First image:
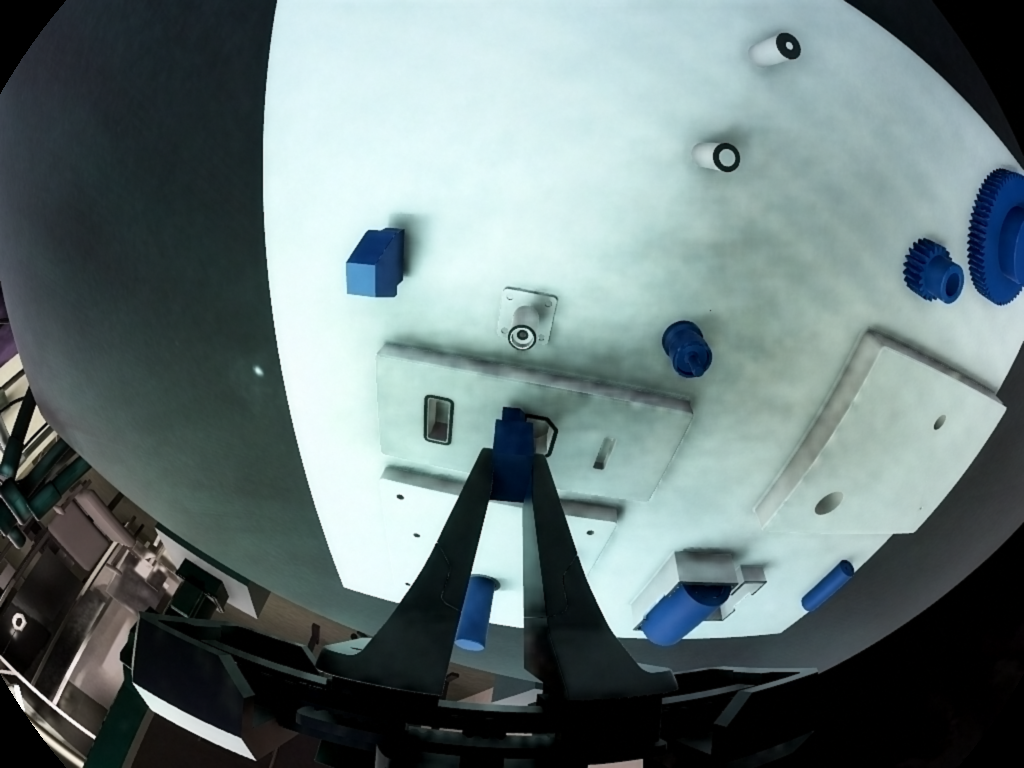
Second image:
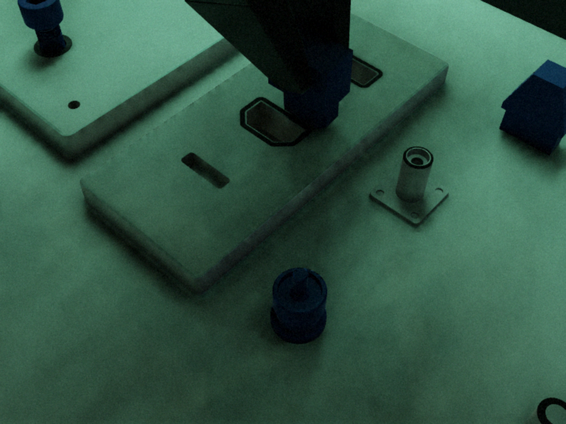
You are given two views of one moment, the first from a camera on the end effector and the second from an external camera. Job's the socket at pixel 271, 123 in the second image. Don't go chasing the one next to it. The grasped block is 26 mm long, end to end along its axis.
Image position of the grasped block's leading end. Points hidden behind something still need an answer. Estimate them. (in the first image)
[512, 426]
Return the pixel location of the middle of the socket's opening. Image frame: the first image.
[536, 439]
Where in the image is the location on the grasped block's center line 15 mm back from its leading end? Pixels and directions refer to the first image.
[510, 454]
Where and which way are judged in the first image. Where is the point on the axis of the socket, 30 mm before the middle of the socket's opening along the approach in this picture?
[529, 501]
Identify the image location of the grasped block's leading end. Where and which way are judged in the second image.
[308, 111]
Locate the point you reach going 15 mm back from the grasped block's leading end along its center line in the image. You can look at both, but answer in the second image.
[308, 75]
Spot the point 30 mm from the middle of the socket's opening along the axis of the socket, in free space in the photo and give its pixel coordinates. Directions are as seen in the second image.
[271, 43]
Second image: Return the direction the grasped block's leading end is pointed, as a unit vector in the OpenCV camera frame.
[0.03, 0.55, 0.83]
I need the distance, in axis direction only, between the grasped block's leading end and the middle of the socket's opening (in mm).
2.6
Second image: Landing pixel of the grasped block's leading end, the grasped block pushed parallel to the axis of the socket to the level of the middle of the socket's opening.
[308, 117]
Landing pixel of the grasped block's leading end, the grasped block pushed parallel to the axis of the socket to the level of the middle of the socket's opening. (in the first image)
[512, 422]
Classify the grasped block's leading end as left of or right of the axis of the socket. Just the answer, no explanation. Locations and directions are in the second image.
Right
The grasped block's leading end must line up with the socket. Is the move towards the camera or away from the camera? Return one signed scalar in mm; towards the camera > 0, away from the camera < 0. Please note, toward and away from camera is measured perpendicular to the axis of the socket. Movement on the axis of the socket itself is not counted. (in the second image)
+3.2
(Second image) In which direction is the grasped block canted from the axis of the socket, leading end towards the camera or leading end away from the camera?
Away
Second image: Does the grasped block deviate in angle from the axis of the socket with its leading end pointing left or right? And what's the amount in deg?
2° right
